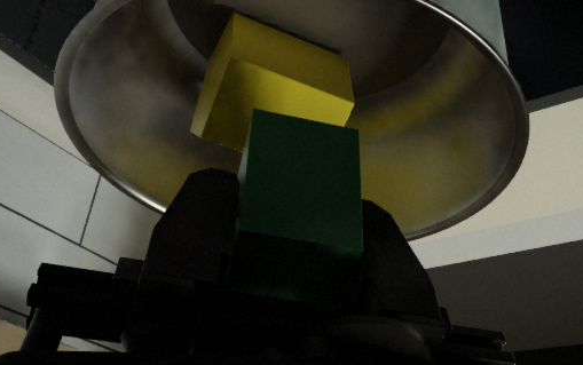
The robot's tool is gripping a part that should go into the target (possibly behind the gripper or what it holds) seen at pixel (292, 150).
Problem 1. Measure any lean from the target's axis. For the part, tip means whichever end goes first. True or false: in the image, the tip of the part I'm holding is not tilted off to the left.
False
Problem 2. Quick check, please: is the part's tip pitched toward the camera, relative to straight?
No
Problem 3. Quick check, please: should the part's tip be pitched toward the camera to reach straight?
Yes
